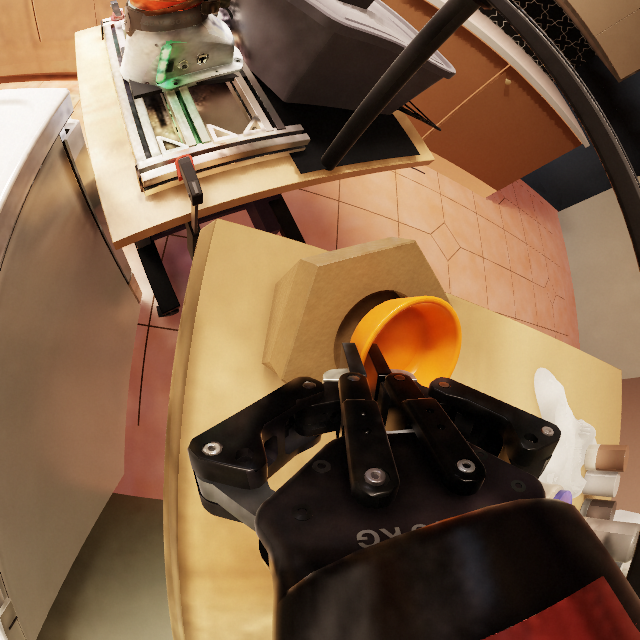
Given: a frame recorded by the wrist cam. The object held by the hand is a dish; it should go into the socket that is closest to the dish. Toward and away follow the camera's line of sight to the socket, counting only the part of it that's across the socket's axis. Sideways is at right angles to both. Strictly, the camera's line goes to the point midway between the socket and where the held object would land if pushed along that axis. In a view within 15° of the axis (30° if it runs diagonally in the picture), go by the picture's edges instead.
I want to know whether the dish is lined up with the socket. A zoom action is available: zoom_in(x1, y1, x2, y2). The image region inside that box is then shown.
zoom_in(270, 210, 500, 440)
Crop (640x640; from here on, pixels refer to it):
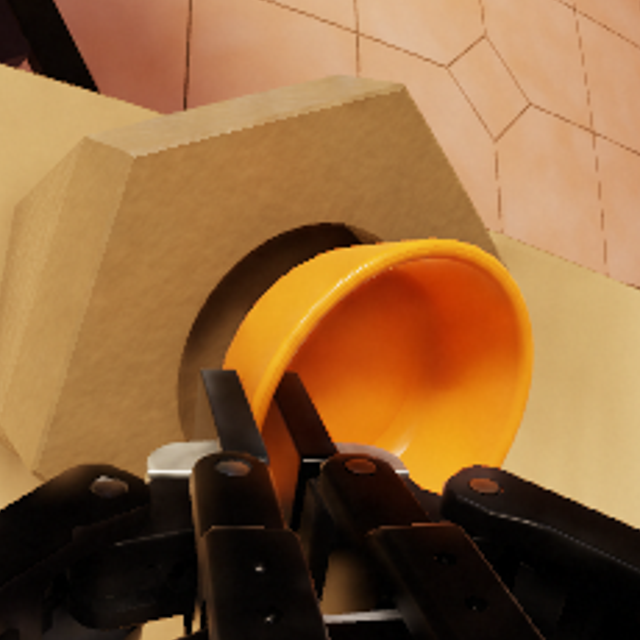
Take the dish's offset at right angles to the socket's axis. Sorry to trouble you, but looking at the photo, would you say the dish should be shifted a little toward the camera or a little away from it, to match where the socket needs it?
away
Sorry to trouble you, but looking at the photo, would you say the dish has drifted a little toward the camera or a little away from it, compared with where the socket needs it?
toward
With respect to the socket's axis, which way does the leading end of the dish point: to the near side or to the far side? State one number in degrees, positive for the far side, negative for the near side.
-1
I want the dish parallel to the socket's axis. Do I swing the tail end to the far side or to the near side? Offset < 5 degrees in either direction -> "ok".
ok
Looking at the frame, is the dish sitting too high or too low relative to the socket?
Too high
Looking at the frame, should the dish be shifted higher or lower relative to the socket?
Lower
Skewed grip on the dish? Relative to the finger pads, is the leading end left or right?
Left
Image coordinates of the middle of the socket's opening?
(309, 366)
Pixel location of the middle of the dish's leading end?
(330, 374)
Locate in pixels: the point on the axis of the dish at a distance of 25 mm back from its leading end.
(398, 420)
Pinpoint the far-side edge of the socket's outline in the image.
(392, 419)
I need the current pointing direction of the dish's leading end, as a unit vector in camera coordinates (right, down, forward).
[-0.40, -0.32, 0.86]
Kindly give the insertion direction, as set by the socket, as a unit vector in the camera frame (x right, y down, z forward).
[-0.40, -0.30, 0.87]
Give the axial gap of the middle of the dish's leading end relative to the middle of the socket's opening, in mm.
18.1 mm
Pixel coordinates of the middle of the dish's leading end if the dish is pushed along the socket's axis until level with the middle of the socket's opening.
(287, 347)
